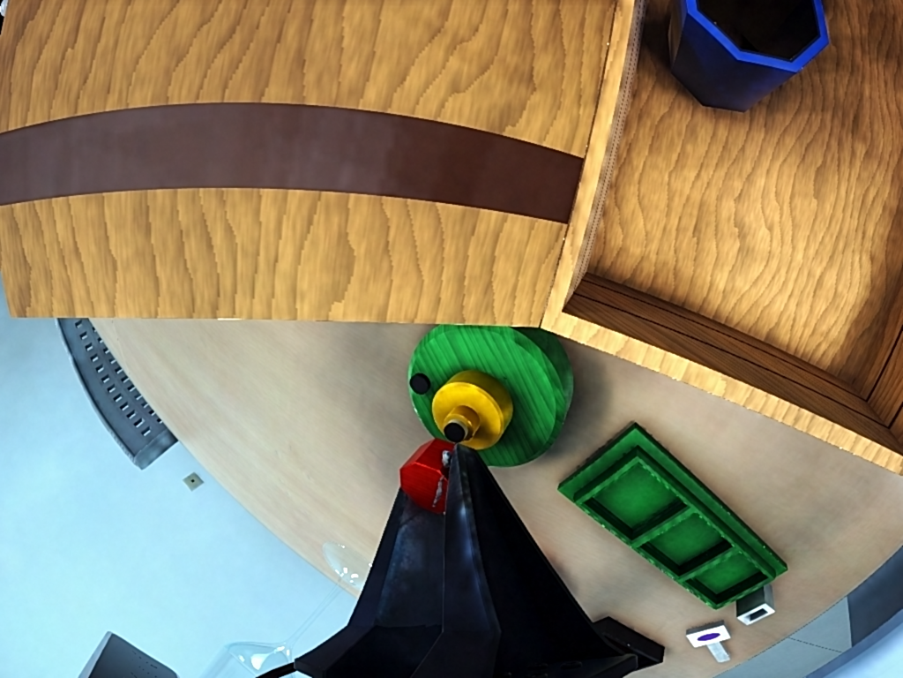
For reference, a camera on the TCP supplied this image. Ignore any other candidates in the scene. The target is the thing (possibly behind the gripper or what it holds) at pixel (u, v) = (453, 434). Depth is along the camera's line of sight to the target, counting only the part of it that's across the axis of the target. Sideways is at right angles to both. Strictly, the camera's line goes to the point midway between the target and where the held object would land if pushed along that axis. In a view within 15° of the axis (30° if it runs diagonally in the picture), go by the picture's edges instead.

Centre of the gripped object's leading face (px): (447, 463)
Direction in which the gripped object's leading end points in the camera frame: [0.43, -0.35, 0.83]
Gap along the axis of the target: 10.3 mm
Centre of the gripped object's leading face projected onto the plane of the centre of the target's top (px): (459, 446)
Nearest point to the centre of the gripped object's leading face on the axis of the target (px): (440, 450)
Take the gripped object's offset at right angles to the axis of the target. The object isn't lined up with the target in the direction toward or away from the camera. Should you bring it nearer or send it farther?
Nearer
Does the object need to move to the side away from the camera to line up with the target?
No
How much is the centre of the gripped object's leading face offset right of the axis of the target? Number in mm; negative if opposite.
4.6
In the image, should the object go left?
Yes
